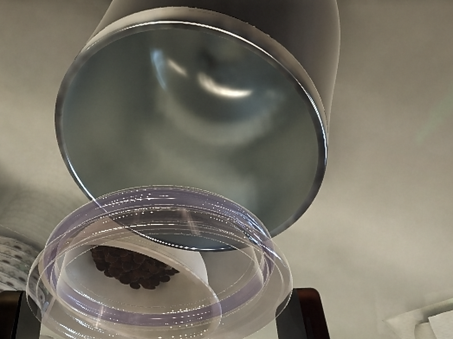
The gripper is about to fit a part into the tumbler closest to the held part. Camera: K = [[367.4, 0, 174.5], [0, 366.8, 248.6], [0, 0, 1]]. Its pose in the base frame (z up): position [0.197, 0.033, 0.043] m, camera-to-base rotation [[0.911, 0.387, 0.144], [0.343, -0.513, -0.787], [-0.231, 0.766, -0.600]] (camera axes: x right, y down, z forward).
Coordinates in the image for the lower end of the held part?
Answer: (160, 261)

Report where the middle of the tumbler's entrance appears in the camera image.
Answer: (182, 167)

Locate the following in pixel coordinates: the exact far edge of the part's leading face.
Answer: (144, 310)

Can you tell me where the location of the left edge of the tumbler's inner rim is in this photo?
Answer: (59, 126)

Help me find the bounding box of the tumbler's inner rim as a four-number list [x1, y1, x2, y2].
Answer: [60, 29, 316, 248]

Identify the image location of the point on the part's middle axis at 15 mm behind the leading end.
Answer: (161, 301)

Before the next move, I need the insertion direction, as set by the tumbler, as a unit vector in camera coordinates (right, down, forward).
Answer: [0.23, -0.77, 0.60]

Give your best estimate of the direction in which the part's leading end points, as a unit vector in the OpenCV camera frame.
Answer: [-0.05, -0.80, 0.60]

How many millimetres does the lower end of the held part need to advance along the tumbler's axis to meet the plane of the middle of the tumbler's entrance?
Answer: 14.9 mm

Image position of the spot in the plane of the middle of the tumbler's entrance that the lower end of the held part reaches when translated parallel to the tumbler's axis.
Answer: (171, 228)

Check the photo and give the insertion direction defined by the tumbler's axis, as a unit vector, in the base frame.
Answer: [0.00, 0.00, -1.00]

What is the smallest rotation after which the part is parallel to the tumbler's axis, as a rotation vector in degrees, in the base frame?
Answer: [5, -15, 0]

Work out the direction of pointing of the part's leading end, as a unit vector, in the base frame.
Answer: [-0.27, -0.08, -0.96]

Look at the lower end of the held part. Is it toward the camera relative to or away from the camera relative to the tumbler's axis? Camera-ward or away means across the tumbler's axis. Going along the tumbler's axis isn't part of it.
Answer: away

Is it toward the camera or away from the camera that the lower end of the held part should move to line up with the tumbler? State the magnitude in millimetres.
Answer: toward, 28.2 mm

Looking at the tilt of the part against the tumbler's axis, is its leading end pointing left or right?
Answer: left

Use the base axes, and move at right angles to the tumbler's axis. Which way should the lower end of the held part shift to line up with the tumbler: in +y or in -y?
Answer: +y

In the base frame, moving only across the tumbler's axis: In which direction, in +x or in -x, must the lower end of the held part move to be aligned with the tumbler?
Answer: -x
